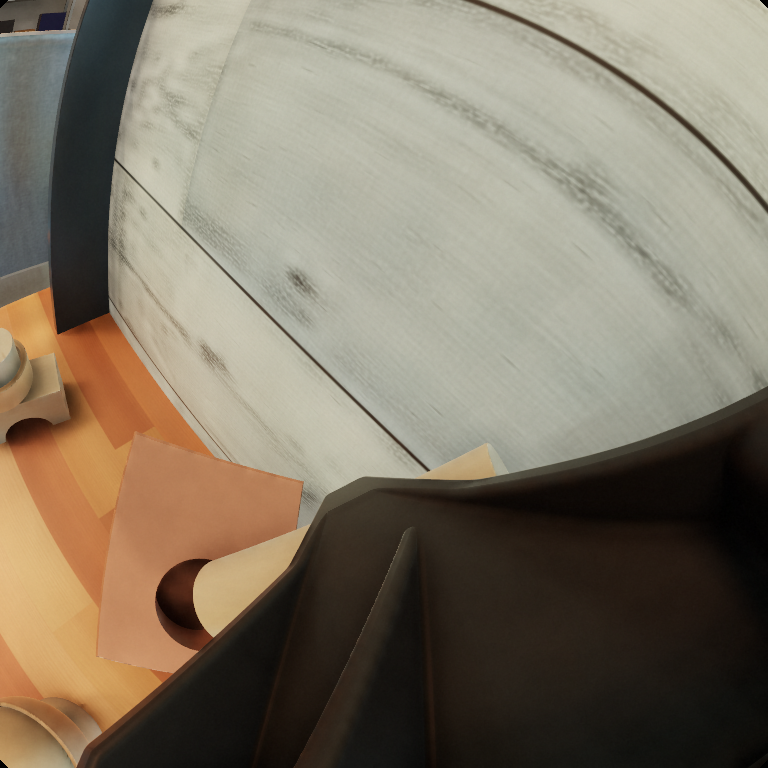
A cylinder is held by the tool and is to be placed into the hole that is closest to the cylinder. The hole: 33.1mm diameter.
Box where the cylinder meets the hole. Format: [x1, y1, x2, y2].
[80, 450, 350, 720]
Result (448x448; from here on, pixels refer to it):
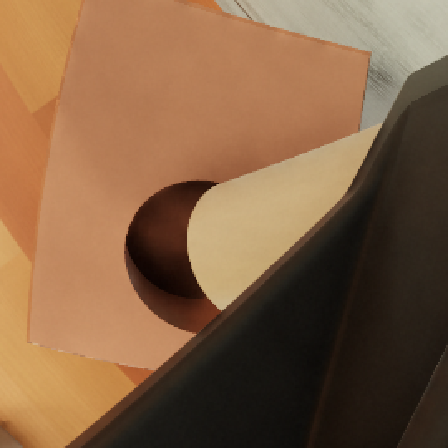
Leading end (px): [250, 252]
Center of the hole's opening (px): [205, 259]
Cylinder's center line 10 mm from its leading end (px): [283, 245]
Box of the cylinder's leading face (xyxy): [186, 181, 306, 325]
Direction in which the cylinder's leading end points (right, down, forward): [-0.84, 0.48, 0.27]
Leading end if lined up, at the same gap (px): [212, 270]
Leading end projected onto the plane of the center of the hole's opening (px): [241, 243]
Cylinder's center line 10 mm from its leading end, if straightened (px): [261, 264]
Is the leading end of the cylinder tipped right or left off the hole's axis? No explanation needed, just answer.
Left
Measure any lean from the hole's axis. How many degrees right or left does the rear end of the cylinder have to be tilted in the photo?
26° left.
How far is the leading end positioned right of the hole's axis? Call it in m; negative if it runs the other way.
0.007
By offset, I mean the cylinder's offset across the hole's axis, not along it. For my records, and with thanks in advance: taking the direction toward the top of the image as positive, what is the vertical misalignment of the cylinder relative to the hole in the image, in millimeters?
+4 mm
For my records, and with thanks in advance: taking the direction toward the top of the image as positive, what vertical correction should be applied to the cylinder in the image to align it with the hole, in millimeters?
-4 mm
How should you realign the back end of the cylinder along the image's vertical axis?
Tilt it down
